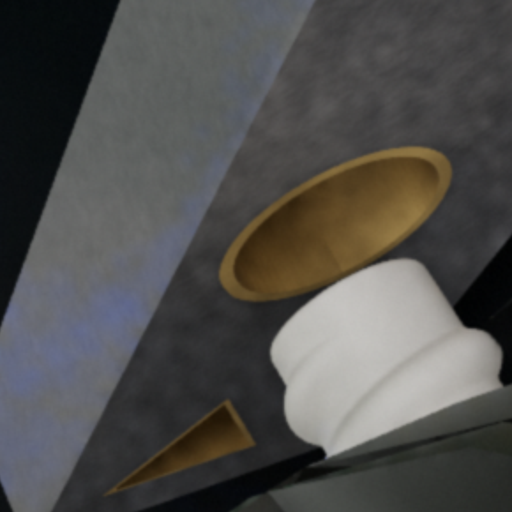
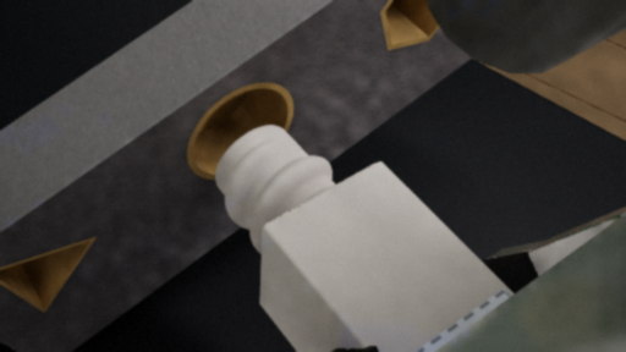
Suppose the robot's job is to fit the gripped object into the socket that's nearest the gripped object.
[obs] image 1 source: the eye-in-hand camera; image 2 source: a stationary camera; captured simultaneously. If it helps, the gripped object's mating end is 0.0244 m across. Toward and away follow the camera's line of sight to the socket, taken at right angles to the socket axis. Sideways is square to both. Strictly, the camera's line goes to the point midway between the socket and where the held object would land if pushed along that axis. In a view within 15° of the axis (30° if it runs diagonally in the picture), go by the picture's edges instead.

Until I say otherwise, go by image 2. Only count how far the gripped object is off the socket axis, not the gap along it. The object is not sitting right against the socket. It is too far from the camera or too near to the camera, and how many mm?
Too near to the camera, by 3.0 mm.
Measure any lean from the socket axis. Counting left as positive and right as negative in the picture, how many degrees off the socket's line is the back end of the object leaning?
-2°
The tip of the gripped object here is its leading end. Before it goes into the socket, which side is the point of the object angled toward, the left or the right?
It's angled toward the left.
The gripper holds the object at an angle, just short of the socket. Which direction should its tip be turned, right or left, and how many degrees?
Right, 2 degrees
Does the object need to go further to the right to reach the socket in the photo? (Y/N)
Y
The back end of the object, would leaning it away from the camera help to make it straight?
No
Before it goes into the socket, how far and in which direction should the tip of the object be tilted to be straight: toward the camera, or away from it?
2° away from the camera
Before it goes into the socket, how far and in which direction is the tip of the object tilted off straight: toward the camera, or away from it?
2° toward the camera
